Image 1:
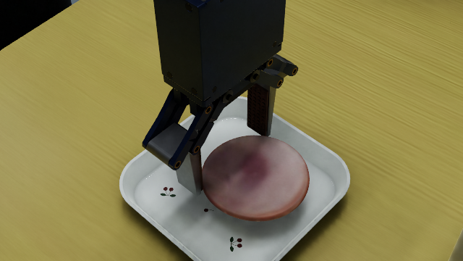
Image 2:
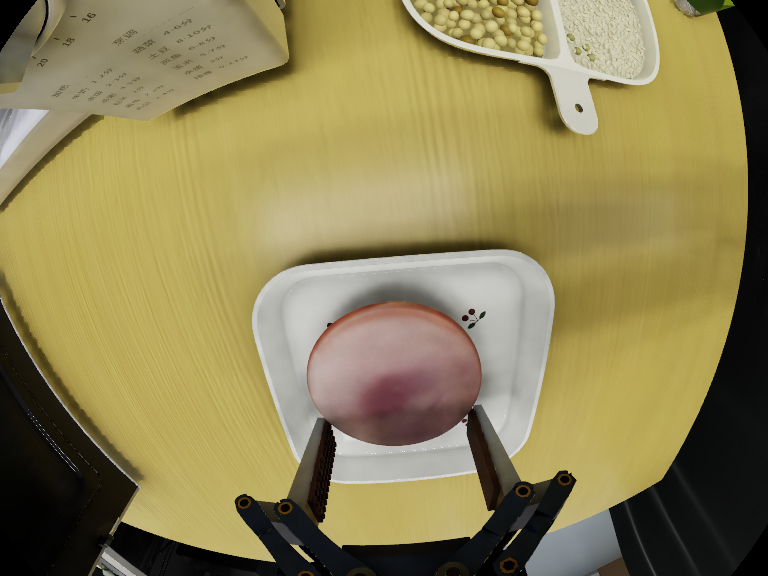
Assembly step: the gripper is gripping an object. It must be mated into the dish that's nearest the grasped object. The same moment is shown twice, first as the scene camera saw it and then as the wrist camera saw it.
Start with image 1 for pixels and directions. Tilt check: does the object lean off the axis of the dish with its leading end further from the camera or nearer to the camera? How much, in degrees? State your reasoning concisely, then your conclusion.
Leading end at (255, 177)
10 mm back along its center line: (255, 169)
If it were straight, that would be at (255, 169)
The difference has a component of 0.1 px further from the camera
At about 1.0 px/mm, that's 0.1 / 1.0 = 0.1 mm
Its rear end leans asin(0.1 / 10) = 1° that way, so its leading end points nearer to the camera
=> Nearer, 1 deg
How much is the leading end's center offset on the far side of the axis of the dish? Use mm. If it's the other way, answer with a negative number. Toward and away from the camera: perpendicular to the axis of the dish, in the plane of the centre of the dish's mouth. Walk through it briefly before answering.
Image 1: leading end at (255, 177), dish at (234, 177)
Image 2: leading end at (395, 382), dish at (411, 398)
Let g be the gap along the axis, d the offset away from image 1's camera, and s the offset to the right in image 1
s ≈ 16.3 mm
In image 1 it looks -0.6 mm out along the axis: 0.61 g + 0.79 d - 0.02 s = -0.6
In image 2 it looks -6.8 mm across the axis (right is positive): -0.78 d - 0.62 s = -6.8
Solving: g = 5.0 mm, d = -4.2 mm
=> -4.2
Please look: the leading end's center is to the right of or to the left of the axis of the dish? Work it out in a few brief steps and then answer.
Leading end at (255, 177), dish at (234, 177)
Gap along the axis ≈ 5.3 mm
Pushed straight in, it lands at (255, 181)
Its miss has a component of 20.2 px to the right
Scale that way ≈ 1.24 px/mm
Offset = 20.2 / 1.24 = 16.3 mm
=> Right
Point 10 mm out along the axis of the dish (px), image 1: (234, 169)
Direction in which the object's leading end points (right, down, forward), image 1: [0.00, 0.68, 0.74]
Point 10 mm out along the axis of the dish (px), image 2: (413, 410)
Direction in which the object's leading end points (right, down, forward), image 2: [0.00, -0.32, 0.95]
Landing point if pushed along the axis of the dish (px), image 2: (395, 376)
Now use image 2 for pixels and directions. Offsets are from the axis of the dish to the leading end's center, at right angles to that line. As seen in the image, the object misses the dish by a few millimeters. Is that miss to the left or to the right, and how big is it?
To the left, 7.3 mm
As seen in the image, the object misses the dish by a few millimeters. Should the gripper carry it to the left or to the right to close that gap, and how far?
To the right, 7.3 mm
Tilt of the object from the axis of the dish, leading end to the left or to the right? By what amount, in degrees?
Right, 1 deg
